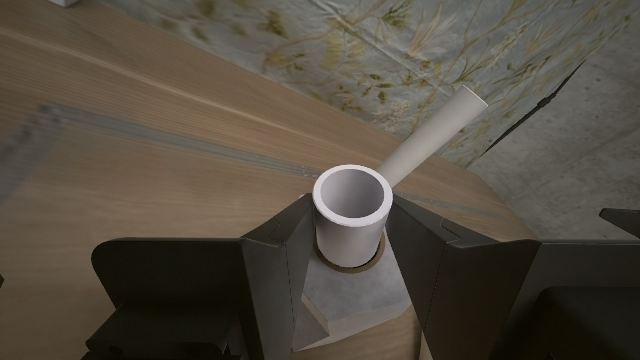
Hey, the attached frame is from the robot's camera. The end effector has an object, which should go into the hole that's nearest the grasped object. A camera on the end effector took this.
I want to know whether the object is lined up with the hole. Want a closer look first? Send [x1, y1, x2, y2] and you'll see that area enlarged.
[280, 180, 430, 330]
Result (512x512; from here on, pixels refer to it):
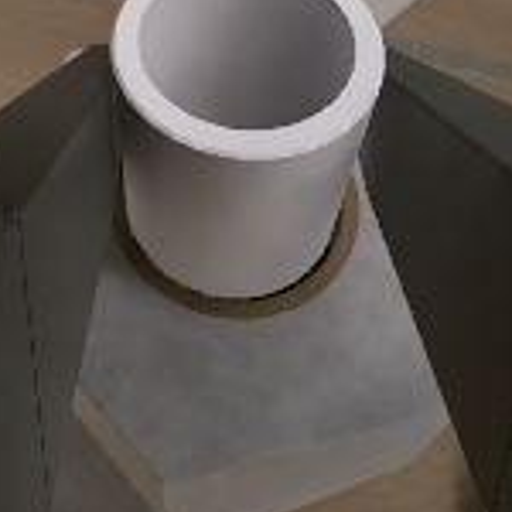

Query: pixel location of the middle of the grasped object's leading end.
(229, 196)

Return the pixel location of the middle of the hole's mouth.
(232, 193)

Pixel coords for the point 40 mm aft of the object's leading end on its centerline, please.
(245, 41)

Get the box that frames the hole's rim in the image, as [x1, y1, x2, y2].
[124, 103, 343, 302]

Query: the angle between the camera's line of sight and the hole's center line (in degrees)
28 deg

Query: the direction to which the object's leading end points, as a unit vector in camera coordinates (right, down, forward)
[0.04, 0.67, 0.74]

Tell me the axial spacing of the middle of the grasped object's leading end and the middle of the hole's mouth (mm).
9.5 mm

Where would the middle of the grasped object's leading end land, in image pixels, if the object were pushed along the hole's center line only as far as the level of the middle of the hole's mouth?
(227, 222)

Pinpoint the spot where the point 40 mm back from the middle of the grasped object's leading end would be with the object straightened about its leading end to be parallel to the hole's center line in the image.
(238, 42)

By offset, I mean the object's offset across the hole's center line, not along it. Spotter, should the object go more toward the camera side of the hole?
No

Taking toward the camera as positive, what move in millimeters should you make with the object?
-5.7 mm

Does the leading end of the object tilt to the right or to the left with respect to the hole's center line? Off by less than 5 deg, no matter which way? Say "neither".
neither

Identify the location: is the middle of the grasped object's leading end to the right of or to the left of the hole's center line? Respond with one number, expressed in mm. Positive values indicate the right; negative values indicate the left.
-0.5
